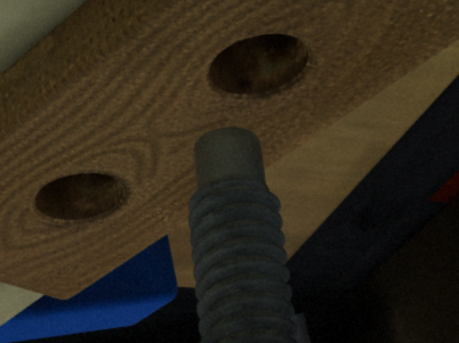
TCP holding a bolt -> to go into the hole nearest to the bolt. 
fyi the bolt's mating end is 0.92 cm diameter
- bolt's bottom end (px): (226, 143)
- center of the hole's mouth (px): (259, 67)
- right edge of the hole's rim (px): (309, 55)
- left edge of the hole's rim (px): (210, 79)
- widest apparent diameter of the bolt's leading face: 68 px
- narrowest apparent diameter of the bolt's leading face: 37 px
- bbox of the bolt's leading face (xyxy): [192, 124, 260, 162]
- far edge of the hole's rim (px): (265, 94)
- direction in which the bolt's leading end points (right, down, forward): [-0.01, -0.85, 0.53]
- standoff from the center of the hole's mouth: 13 mm
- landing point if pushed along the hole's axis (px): (207, 60)
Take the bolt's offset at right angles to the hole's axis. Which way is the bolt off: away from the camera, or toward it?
toward
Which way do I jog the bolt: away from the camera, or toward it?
away
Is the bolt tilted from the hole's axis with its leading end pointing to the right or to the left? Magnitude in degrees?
5° right
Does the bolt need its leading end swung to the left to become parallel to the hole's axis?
yes
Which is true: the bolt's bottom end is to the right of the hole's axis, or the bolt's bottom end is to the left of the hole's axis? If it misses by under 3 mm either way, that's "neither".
left
